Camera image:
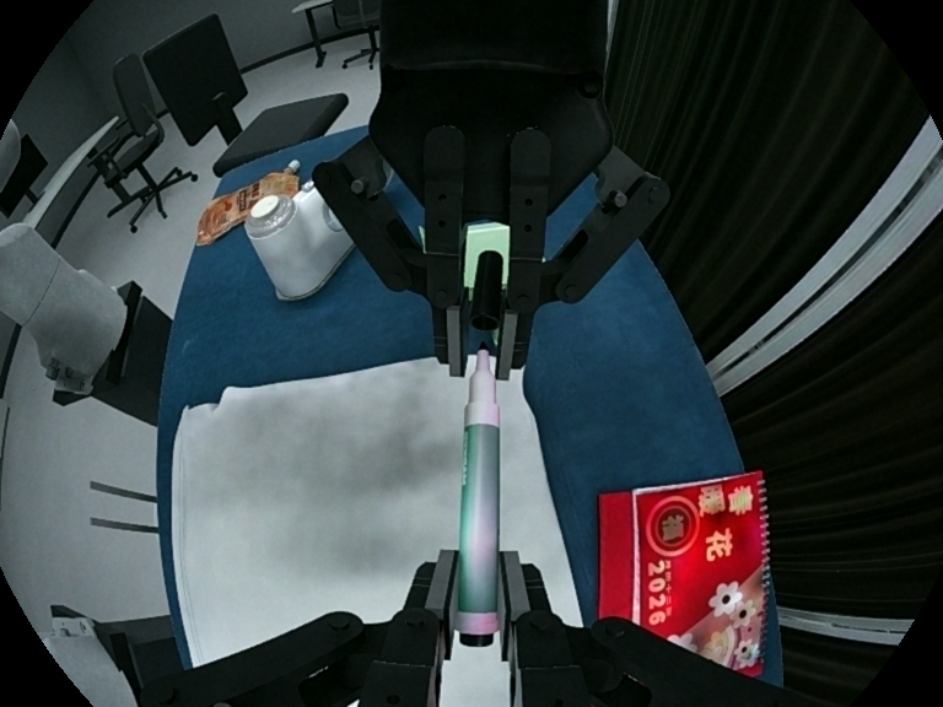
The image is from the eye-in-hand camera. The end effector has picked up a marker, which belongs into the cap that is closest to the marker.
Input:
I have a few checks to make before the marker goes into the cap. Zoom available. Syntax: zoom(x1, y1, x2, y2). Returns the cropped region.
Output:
zoom(430, 280, 560, 410)
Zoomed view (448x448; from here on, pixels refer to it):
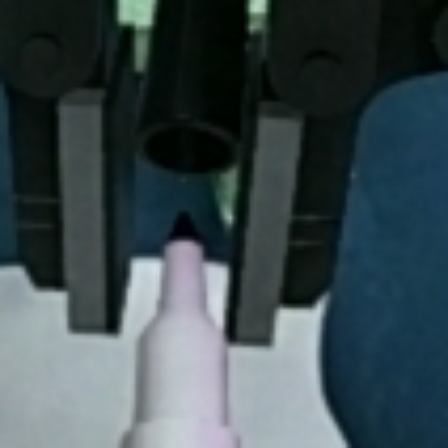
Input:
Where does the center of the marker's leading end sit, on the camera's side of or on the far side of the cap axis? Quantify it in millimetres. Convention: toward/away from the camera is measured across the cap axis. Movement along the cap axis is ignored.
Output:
camera's side, 0.3 mm
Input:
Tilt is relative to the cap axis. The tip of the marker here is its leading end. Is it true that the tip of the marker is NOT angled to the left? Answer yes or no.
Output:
no
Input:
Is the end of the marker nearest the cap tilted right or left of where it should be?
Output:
left
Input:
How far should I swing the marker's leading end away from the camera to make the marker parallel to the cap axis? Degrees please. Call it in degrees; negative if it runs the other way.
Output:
-7
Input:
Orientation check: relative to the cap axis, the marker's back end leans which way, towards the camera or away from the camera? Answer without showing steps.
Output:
towards
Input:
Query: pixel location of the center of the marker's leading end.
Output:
[184, 215]
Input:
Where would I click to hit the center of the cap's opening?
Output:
[188, 151]
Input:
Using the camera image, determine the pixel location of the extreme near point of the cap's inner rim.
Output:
[190, 127]
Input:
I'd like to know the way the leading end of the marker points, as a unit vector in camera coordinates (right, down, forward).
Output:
[0.03, -0.84, 0.55]
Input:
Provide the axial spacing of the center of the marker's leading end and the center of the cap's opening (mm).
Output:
10.5 mm
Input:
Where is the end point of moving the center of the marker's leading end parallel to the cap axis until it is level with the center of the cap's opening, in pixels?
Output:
[190, 150]
